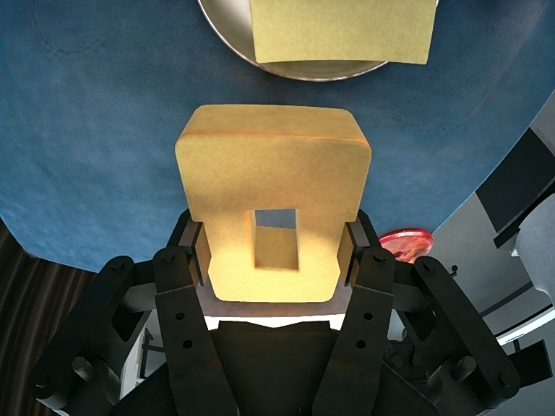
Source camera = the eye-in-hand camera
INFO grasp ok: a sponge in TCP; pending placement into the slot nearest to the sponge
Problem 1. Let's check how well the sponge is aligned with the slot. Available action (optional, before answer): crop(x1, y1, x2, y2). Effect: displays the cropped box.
crop(80, 76, 420, 416)
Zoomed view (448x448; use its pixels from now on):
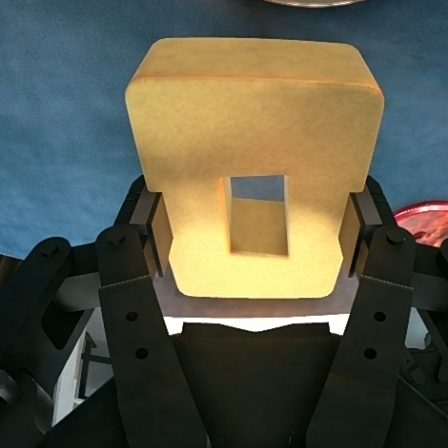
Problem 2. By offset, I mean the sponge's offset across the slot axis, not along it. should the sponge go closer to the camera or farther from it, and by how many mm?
farther from the camera, 5.4 mm
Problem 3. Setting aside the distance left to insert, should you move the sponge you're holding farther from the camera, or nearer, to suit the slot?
Farther
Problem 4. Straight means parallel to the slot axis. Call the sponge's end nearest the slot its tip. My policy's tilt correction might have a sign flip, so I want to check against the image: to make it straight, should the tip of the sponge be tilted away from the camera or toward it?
The tip should be tilted away from the camera.
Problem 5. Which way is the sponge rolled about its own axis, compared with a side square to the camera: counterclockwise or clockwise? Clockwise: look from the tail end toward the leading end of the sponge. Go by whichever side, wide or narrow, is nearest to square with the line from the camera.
counterclockwise
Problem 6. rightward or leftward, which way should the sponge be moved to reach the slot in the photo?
leftward
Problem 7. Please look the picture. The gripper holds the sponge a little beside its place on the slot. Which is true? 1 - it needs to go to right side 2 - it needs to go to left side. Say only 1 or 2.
2
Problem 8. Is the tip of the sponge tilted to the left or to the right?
The tip is tilted to the left.
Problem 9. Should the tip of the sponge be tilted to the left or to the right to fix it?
The tip should be tilted to the right.
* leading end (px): (254, 271)
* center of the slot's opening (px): (249, 265)
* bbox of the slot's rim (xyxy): [173, 233, 326, 297]
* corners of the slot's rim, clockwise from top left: (180, 236), (320, 233), (326, 294), (173, 297)
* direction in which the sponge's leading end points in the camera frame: [-0.04, 0.74, 0.67]
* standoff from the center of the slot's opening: 4.6 mm
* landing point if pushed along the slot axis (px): (254, 275)
